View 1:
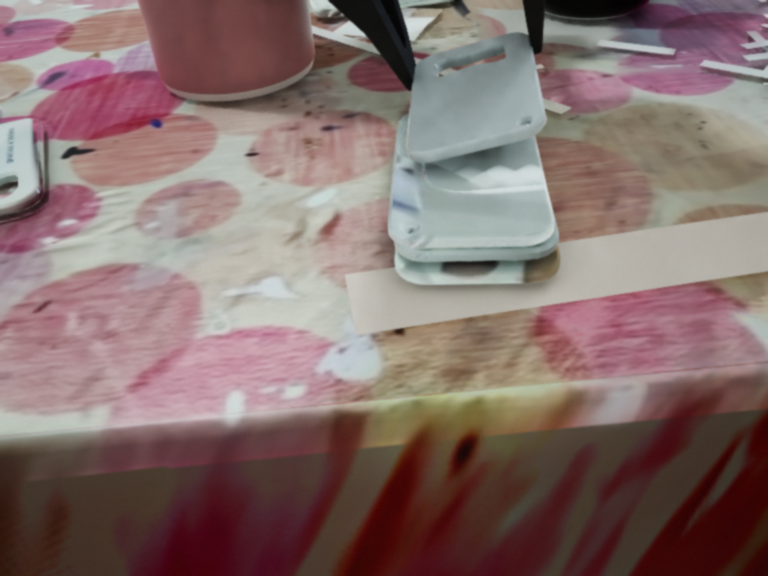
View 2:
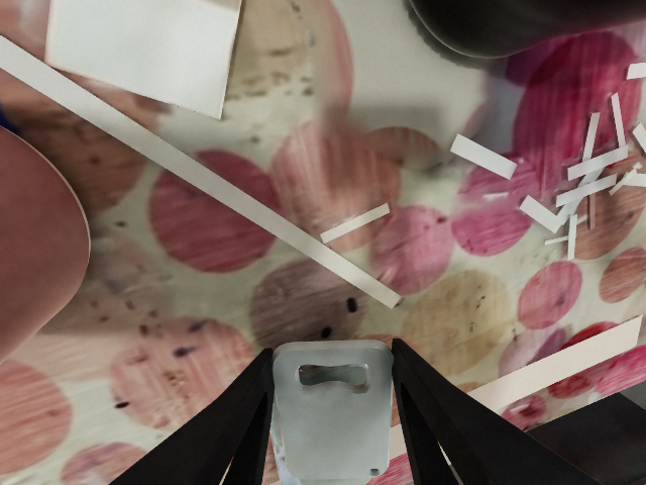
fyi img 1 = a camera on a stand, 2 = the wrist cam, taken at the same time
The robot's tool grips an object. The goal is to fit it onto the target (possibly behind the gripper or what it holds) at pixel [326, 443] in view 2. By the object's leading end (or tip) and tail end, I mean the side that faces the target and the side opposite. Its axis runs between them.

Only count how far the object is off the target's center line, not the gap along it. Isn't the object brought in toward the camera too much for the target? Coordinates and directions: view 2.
Yes
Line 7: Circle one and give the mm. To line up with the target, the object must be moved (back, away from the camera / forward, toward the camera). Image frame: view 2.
Back, away from the camera, 29.1 mm
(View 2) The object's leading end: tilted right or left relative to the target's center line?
right
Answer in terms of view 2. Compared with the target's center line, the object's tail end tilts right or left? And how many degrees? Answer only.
14° left
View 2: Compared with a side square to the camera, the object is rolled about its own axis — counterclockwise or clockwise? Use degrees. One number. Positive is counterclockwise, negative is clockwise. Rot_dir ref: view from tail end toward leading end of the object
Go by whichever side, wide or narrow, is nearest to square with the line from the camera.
1
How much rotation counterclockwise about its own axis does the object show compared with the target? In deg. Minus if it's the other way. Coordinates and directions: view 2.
-2
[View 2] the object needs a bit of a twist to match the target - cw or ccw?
ccw
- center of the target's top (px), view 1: (466, 163)
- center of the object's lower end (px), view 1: (474, 97)
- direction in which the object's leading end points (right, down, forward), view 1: [0.31, 0.72, 0.62]
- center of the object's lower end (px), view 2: (334, 411)
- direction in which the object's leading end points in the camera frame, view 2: [0.01, -0.37, 0.93]
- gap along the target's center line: 9.0 mm
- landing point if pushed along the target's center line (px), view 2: (329, 394)
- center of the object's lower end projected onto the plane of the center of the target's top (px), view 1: (473, 121)
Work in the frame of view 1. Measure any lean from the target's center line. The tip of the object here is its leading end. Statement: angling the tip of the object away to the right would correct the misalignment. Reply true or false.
false
